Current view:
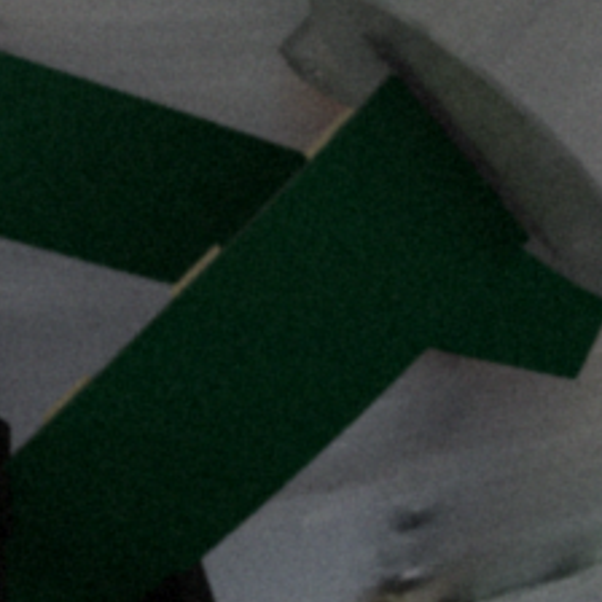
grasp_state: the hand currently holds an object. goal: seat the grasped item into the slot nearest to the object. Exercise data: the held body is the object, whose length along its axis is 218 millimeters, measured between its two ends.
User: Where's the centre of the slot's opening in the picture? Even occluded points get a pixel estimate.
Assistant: (470, 152)
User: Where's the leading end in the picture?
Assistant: (464, 157)
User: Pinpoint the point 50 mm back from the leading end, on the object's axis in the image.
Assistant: (174, 449)
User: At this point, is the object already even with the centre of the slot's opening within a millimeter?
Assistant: yes
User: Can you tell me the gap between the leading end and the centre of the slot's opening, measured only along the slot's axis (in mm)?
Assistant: 0.4 mm
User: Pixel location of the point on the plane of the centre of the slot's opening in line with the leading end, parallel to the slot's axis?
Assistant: (466, 154)
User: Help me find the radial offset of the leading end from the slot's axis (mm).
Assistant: 2.3 mm
